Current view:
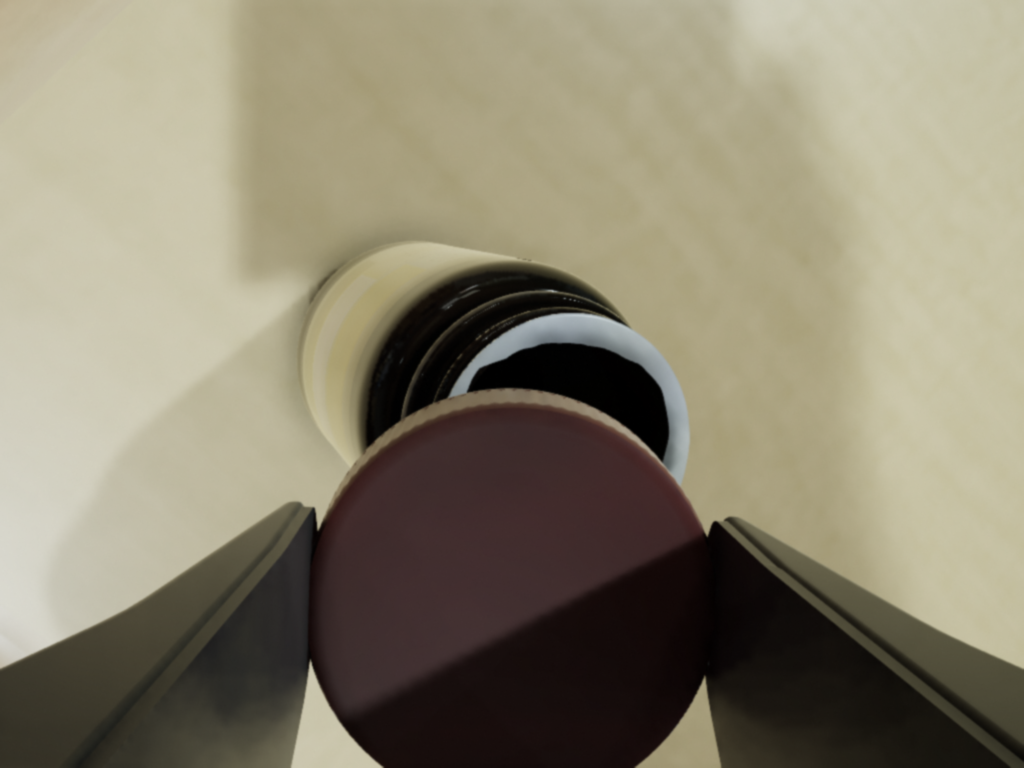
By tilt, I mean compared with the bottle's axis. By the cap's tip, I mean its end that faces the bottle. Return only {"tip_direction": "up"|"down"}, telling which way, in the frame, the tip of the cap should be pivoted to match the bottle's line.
{"tip_direction": "up"}

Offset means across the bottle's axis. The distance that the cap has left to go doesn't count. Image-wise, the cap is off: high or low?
Low

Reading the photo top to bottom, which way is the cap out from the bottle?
Toward the bottom

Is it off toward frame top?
No

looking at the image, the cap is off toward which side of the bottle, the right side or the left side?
the left side

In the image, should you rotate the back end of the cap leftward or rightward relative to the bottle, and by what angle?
Rightward, 16°

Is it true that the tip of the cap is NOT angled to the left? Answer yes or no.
yes
